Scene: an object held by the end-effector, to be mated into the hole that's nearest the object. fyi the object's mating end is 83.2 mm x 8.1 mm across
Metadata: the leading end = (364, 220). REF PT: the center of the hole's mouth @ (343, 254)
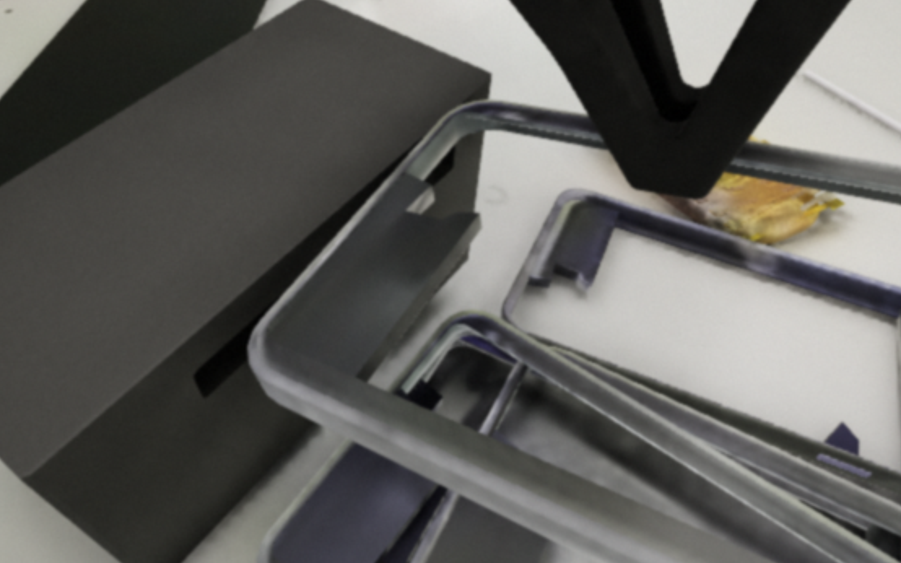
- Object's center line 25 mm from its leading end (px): (472, 252)
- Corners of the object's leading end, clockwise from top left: (451, 103), (456, 133), (256, 365), (239, 337)
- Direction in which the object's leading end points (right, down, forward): [-0.82, -0.30, 0.49]
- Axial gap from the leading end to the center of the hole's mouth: 5.2 mm
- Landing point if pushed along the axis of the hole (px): (345, 209)
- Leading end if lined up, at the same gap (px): (361, 265)

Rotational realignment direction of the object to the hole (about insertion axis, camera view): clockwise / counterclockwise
clockwise

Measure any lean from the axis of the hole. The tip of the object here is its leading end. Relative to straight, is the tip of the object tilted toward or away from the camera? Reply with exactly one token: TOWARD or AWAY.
AWAY

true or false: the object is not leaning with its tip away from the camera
false

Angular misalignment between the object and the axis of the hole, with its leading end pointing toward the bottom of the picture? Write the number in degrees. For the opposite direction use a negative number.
11

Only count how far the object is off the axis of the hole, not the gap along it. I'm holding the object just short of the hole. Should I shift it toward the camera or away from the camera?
I should shift it away from the camera.

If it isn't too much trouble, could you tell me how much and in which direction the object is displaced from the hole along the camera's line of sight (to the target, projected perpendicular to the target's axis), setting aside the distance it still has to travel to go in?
9.4 mm toward the camera
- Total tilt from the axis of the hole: 13°
